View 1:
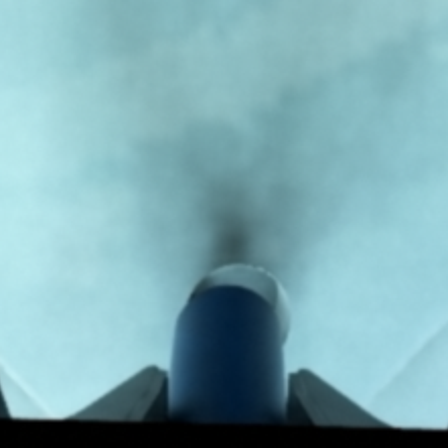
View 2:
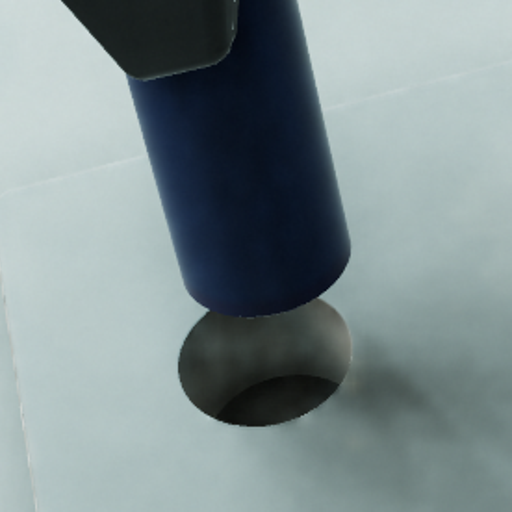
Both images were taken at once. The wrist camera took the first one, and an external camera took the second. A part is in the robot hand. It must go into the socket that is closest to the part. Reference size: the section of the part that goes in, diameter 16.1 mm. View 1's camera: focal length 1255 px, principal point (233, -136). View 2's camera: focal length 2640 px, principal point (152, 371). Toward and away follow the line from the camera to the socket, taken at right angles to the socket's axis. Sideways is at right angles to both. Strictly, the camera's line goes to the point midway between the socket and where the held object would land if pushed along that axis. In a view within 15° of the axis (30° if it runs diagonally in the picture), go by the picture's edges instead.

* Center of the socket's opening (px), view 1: (237, 318)
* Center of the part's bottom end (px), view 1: (227, 336)
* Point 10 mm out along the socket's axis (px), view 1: (245, 339)
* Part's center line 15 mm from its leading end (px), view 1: (227, 382)
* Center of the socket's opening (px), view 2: (264, 355)
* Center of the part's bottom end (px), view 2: (267, 262)
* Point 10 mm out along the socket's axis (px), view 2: (246, 288)
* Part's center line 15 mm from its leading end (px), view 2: (235, 137)
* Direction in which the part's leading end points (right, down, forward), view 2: [0.22, 0.72, 0.65]
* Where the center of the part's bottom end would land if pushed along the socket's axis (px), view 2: (286, 337)
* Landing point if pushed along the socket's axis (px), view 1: (220, 314)

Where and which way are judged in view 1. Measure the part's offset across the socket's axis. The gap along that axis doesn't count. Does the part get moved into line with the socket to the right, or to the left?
right

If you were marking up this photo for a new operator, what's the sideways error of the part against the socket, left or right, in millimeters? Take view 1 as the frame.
Left, 2.3 mm

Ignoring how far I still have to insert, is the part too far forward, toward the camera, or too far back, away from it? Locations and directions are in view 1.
It's too far forward.

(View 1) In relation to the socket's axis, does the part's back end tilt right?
No

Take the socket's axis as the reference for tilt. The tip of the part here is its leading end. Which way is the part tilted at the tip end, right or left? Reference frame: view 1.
Right

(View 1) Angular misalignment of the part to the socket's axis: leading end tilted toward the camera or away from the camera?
Toward

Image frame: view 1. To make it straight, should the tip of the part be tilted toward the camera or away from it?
The tip should be tilted 3° away from the camera.
